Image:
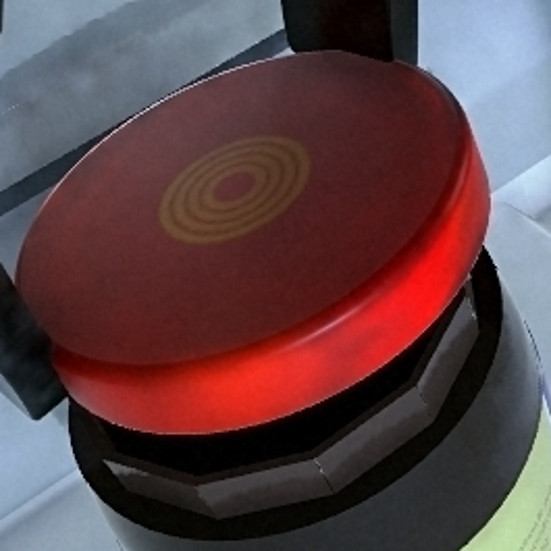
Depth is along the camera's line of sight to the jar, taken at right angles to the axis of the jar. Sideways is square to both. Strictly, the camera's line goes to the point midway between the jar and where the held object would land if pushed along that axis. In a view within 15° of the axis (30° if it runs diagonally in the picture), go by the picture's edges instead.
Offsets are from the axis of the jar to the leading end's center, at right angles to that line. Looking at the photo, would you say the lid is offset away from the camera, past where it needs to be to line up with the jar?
Yes
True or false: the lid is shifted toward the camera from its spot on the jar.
False
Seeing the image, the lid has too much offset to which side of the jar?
The right
